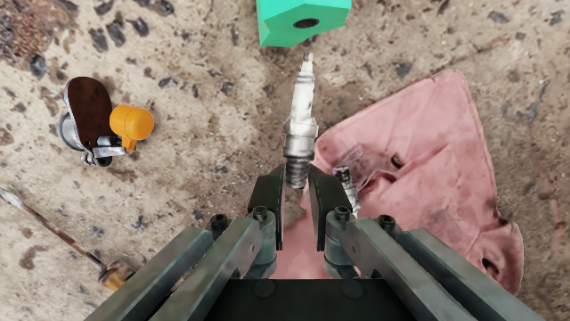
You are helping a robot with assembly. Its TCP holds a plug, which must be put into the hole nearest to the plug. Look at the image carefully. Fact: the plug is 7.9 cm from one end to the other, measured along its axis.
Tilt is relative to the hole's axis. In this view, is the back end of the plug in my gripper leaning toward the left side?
Yes
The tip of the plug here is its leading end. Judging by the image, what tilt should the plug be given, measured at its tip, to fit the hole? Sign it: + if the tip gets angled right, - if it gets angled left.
-10°
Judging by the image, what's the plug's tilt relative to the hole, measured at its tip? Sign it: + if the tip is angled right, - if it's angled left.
10°
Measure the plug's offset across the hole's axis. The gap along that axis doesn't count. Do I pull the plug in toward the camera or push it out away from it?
Push it out away from the camera, 9.2 mm.
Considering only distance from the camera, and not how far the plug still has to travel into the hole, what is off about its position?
It is too close to the camera
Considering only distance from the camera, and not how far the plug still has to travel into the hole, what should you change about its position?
Move it farther from the camera
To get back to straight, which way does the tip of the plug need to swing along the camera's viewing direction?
Toward the camera
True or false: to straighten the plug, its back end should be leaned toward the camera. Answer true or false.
false
